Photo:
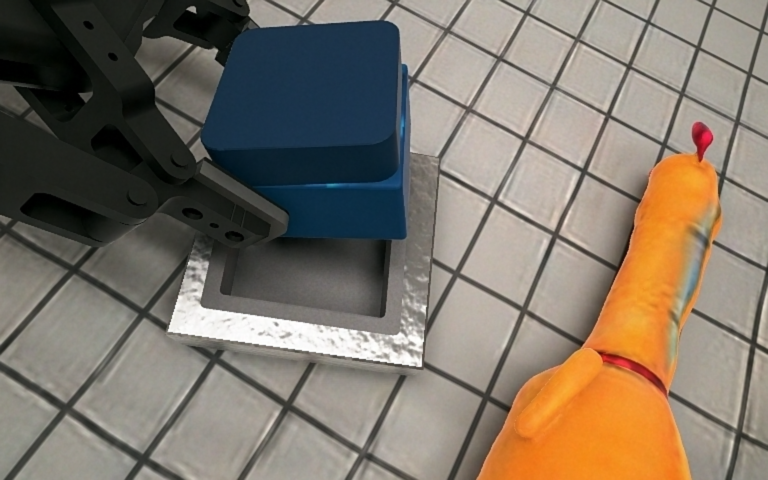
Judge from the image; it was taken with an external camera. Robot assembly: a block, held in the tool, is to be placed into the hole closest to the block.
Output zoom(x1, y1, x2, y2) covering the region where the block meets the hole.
zoom(80, 40, 470, 430)
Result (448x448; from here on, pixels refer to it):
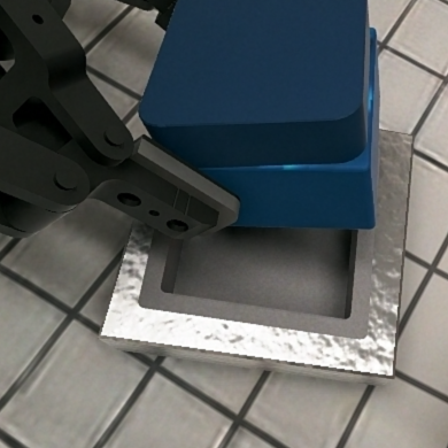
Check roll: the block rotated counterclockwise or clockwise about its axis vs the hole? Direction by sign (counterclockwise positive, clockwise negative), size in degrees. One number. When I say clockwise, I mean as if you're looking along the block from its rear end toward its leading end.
1
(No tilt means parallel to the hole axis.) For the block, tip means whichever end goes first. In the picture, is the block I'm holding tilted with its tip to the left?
No
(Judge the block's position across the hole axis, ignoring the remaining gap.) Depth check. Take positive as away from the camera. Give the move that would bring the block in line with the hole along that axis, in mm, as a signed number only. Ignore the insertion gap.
-19.0
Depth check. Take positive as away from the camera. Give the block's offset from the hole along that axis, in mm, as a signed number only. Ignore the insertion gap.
+19.0
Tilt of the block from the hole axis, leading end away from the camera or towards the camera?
Towards
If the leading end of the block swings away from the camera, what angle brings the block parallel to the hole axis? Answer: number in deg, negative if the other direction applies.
12
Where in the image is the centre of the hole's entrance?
[268, 217]
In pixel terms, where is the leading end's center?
[289, 154]
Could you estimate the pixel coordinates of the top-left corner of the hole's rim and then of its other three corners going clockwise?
[196, 125], [369, 155], [349, 319], [151, 290]
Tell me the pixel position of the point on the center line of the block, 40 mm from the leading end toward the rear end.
[265, 68]
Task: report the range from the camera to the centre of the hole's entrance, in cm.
20.6 cm
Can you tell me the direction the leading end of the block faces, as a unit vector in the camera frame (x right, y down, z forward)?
[0.09, 0.55, 0.83]
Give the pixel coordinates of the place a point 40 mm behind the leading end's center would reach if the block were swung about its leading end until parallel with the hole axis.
[293, 89]
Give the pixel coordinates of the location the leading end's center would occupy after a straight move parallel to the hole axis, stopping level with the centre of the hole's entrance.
[288, 173]
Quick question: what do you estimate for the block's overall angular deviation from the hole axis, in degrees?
17°
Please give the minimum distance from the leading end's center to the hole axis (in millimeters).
20.3 mm
